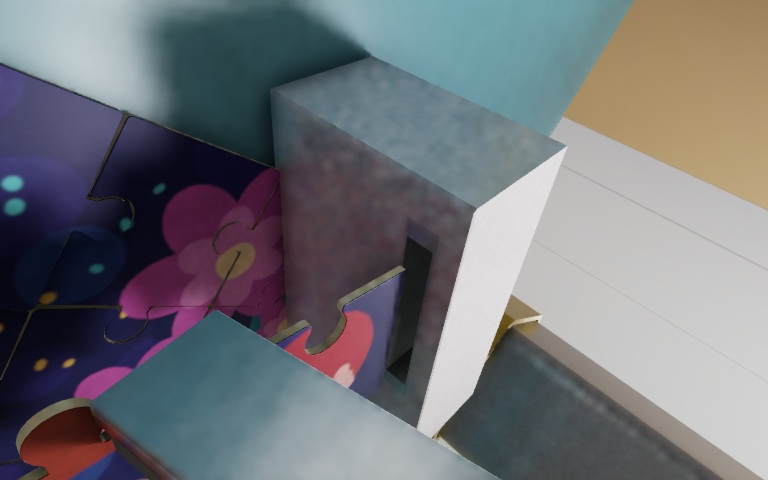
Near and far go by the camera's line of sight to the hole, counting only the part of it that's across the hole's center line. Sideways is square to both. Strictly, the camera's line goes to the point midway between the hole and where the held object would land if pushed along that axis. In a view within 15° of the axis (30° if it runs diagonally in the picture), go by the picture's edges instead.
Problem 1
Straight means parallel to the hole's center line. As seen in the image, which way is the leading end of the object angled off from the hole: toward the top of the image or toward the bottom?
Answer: bottom

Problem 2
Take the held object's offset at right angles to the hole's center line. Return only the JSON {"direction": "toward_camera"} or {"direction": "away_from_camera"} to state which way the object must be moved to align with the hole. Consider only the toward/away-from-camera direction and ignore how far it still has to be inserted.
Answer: {"direction": "toward_camera"}
